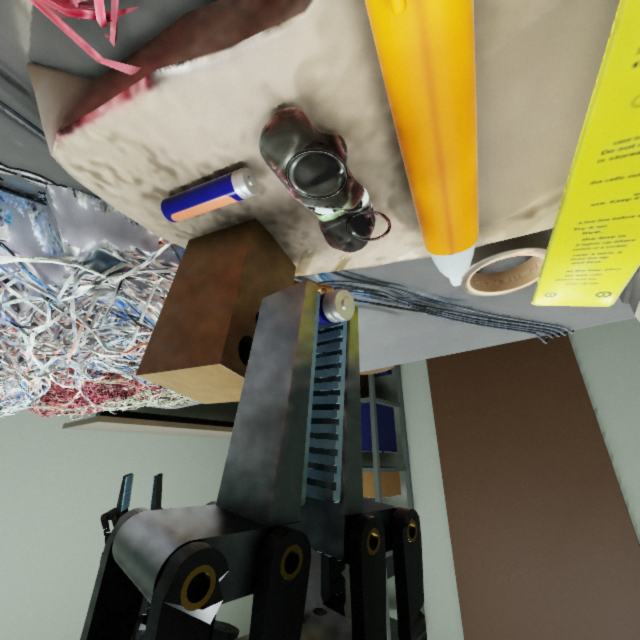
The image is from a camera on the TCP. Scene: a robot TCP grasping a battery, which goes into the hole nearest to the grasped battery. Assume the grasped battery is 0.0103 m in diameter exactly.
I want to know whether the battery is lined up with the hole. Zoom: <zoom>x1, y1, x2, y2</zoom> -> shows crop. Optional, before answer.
<zoom>170, 250, 330, 410</zoom>
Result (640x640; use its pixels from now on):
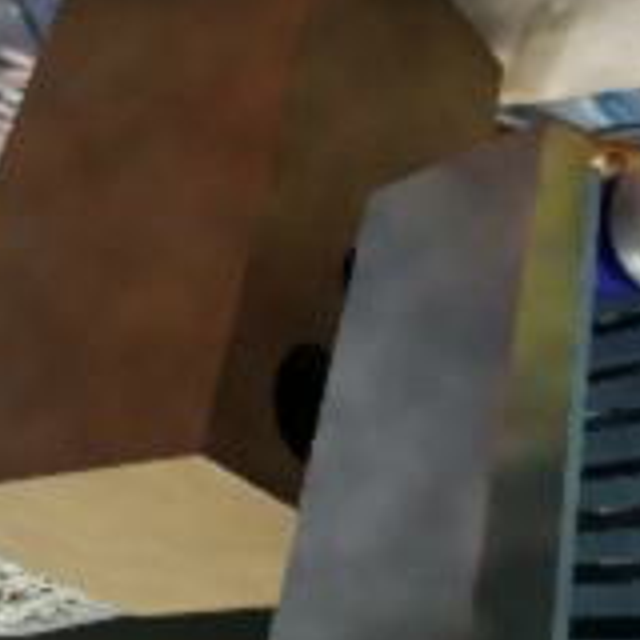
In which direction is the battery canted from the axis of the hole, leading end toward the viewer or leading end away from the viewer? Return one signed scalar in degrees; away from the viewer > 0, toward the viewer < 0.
22
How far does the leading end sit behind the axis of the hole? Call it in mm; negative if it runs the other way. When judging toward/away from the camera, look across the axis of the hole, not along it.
6.1
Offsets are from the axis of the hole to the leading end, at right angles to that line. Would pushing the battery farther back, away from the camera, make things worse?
Yes
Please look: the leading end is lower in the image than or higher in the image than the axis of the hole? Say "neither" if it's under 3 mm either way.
Higher
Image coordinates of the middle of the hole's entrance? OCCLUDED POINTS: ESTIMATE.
[314, 404]
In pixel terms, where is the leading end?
[381, 281]
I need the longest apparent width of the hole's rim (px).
125
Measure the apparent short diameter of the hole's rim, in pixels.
76
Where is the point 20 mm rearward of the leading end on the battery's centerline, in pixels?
[507, 256]
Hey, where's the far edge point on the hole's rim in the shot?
[349, 395]
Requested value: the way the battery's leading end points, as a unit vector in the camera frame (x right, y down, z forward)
[-0.70, 0.12, 0.71]
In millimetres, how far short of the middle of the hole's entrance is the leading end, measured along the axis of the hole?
6.3 mm
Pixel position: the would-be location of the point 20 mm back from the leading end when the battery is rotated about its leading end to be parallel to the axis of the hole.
[554, 247]
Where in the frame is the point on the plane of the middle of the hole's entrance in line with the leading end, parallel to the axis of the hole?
[330, 291]
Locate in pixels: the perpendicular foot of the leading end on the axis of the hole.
[366, 396]
